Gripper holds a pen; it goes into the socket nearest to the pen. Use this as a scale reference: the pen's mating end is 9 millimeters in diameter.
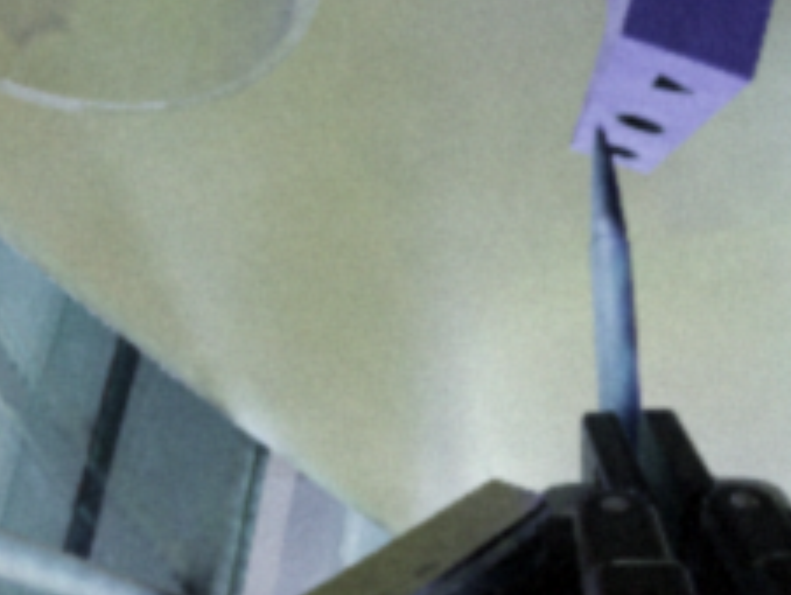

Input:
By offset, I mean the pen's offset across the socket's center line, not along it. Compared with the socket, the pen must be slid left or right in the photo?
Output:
Right

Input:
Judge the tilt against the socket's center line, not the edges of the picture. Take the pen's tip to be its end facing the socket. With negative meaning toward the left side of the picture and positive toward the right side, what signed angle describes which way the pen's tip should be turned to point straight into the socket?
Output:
+19.2°

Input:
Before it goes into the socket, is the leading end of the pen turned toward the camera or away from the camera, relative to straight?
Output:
away
